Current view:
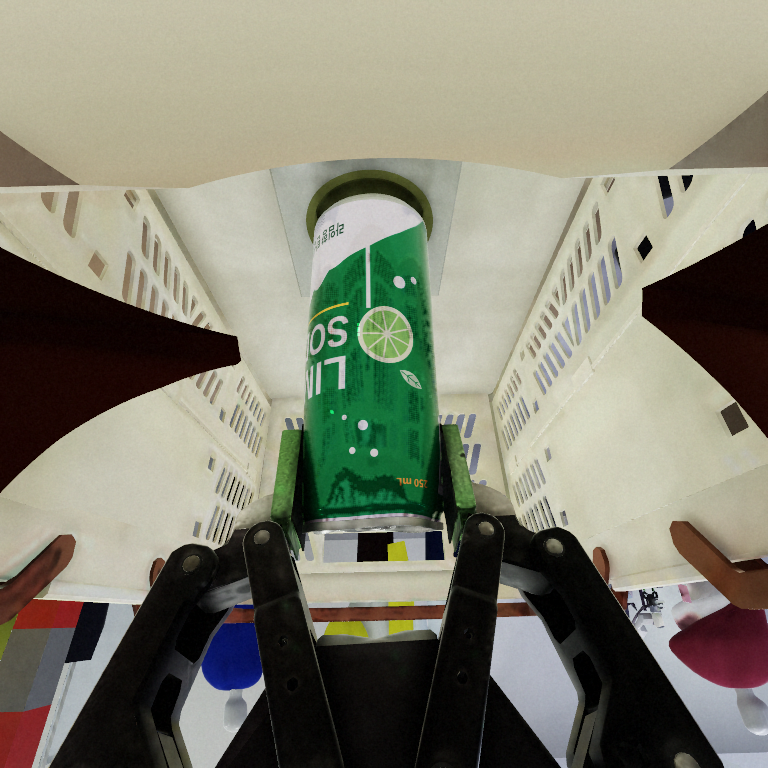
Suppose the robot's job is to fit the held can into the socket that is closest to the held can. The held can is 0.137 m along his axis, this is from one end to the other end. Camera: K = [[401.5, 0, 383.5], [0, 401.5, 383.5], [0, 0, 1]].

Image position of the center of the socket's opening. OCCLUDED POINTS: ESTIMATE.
(370, 228)
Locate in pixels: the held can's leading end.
(370, 228)
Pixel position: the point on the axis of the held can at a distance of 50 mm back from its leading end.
(371, 321)
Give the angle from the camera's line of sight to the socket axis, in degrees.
38 degrees
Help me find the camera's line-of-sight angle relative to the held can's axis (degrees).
49 degrees
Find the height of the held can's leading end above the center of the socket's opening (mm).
6.6 mm
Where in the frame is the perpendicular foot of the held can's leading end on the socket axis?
(370, 237)
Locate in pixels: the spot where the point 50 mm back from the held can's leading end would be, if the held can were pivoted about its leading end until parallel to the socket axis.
(371, 308)
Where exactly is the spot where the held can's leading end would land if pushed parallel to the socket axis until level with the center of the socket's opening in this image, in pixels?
(370, 218)
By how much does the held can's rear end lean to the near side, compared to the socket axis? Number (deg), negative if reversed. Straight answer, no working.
-10
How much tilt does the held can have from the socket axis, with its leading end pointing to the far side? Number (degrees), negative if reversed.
-10
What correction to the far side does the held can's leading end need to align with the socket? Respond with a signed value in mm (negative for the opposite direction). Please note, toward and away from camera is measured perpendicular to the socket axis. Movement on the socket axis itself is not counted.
5.3
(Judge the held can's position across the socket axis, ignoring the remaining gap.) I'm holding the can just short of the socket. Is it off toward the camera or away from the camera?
It's off toward the camera.
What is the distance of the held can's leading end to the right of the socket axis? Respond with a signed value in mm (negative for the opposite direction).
0.4
